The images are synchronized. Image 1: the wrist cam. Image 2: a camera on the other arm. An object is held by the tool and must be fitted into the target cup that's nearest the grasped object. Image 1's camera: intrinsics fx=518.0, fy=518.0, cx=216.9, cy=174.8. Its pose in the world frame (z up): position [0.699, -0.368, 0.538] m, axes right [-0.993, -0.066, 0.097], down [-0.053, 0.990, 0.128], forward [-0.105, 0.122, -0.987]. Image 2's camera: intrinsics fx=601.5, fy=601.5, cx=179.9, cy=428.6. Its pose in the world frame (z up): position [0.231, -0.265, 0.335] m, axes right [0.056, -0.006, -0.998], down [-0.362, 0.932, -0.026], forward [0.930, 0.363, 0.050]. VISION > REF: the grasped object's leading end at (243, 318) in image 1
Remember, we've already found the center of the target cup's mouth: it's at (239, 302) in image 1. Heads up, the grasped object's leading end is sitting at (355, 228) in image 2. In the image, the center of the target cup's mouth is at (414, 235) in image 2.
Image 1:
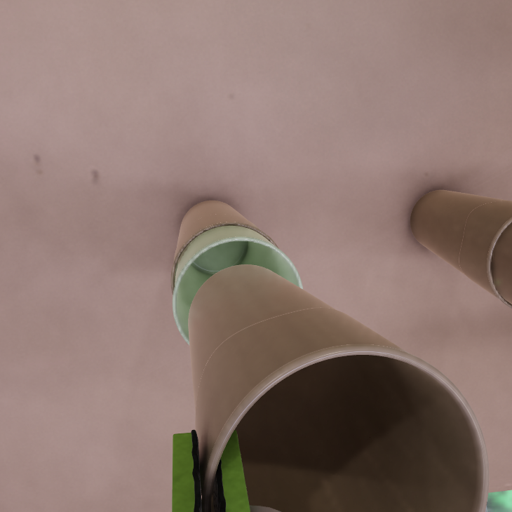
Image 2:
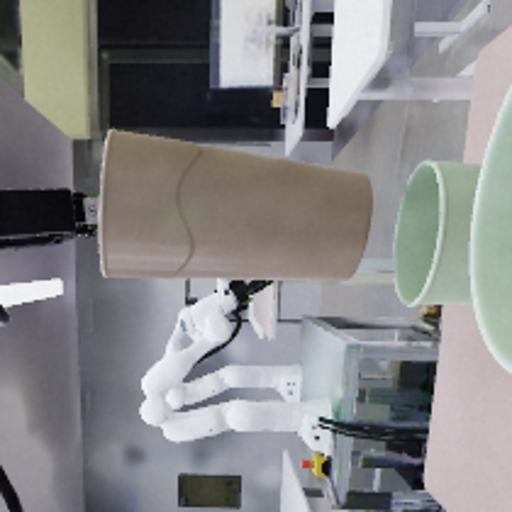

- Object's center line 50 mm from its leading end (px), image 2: (279, 221)
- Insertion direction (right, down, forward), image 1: [-0.10, -0.13, 0.99]
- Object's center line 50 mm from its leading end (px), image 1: (263, 350)
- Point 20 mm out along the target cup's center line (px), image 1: (243, 313)

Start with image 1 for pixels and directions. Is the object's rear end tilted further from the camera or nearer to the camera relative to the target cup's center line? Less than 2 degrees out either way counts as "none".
Nearer

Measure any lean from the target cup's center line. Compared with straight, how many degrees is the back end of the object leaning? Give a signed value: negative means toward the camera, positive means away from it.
-3°
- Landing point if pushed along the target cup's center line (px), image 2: (414, 229)

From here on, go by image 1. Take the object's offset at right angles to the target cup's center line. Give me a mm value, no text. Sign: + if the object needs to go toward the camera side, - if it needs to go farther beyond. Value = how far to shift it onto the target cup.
-4.9

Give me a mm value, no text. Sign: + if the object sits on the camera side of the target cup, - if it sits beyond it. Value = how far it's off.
4.9

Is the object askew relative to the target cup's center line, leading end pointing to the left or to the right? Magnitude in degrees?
Left, 5 degrees
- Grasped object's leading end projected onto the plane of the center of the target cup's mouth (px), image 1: (235, 296)
